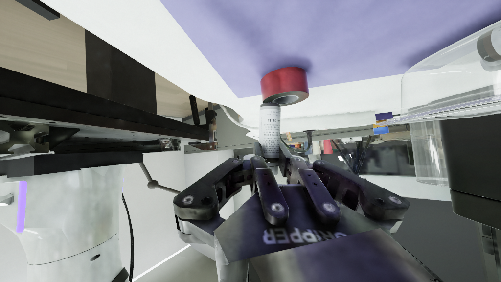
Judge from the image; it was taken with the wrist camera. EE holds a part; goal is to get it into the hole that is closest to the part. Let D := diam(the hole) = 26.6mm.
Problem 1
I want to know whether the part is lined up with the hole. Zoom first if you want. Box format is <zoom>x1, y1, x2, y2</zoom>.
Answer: <zoom>220, 80, 330, 190</zoom>
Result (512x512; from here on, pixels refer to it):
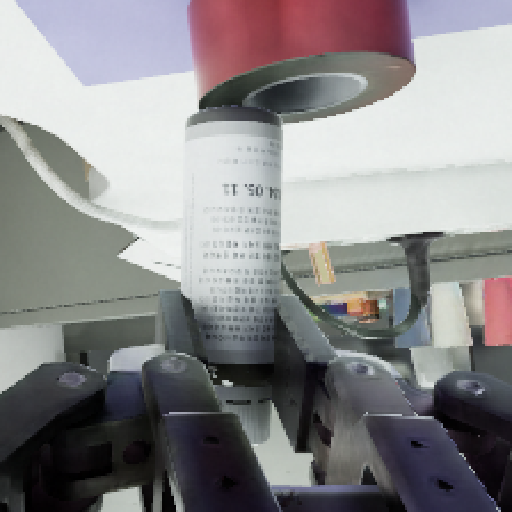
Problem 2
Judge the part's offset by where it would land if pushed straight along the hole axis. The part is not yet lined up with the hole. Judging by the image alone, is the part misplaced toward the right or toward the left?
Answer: Toward the left
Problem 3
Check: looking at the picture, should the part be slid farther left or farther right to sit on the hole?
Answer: Farther right
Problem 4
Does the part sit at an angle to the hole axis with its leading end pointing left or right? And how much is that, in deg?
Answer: right, 7°
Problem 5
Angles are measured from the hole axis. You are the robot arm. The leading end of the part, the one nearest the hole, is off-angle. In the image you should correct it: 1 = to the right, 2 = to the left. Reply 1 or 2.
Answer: 2
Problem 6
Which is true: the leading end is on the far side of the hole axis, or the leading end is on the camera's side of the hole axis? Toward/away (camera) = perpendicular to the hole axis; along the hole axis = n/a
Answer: camera's side
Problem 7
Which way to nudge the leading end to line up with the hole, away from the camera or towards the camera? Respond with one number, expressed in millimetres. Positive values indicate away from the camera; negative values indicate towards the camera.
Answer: 4
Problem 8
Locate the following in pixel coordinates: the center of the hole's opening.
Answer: [303, 95]
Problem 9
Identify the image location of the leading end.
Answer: [233, 117]
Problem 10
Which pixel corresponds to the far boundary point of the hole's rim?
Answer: [302, 111]
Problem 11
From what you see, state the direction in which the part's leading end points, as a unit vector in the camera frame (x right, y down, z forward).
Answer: [0.03, -1.00, 0.02]
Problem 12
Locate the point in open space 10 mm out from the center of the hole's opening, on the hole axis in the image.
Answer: [308, 135]
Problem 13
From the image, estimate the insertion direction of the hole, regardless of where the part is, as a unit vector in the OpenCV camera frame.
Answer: [-0.09, -0.99, 0.05]
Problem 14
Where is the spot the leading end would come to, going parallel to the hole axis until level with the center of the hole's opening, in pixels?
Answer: [232, 101]
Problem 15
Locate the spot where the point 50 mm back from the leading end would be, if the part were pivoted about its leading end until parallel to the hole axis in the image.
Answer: [254, 321]
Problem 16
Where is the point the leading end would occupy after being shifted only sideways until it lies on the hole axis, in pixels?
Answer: [305, 111]
